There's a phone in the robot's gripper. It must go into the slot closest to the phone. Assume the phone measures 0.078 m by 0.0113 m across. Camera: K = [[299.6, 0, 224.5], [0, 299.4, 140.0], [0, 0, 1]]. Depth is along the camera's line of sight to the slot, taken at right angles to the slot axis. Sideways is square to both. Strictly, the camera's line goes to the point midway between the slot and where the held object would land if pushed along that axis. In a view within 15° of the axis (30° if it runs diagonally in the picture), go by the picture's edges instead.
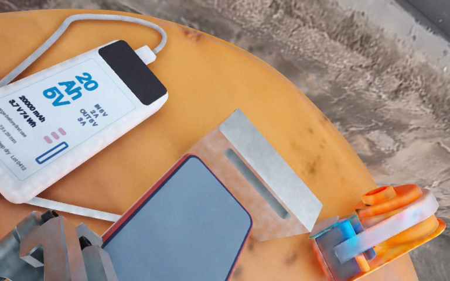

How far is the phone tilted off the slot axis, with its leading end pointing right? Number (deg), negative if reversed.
-4
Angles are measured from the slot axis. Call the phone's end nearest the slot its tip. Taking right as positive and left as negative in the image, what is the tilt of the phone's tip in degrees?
-4°
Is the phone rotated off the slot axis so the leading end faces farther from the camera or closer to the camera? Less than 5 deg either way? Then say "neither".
Farther
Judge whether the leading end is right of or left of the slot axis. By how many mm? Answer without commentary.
Left, 21.9 mm
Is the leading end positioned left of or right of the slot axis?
Left
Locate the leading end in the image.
(221, 186)
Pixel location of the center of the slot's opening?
(257, 184)
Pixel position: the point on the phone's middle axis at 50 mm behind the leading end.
(191, 230)
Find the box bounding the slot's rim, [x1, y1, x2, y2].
[222, 147, 292, 219]
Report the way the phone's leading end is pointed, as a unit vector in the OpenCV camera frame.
[0.38, -0.44, 0.81]
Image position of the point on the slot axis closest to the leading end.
(243, 204)
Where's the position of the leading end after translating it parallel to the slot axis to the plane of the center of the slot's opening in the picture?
(236, 168)
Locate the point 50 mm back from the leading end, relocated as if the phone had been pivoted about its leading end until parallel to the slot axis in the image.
(182, 234)
